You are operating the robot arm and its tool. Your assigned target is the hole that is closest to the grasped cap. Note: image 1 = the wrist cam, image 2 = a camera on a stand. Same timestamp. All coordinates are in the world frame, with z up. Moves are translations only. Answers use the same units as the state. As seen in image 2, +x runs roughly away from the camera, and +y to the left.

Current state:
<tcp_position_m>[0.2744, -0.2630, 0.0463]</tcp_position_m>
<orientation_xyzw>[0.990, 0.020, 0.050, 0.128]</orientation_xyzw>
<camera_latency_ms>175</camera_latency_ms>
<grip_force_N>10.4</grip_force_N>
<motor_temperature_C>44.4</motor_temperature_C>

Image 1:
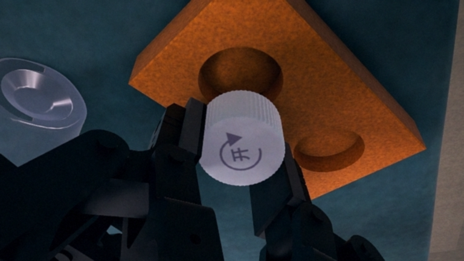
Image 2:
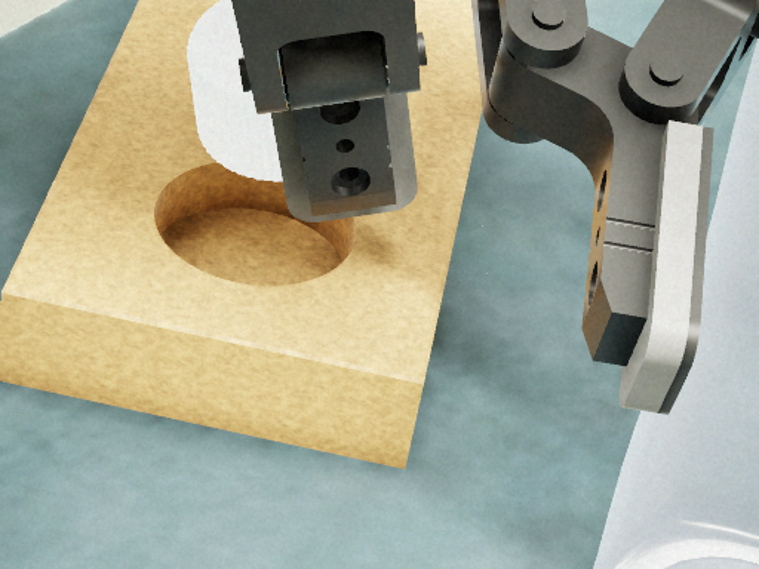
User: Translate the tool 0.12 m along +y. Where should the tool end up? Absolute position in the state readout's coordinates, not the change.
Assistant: [0.2744, -0.1430, 0.0463]

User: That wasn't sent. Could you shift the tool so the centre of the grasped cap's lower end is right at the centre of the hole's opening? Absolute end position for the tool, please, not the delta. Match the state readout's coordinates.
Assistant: [0.2722, -0.2597, 0.0251]
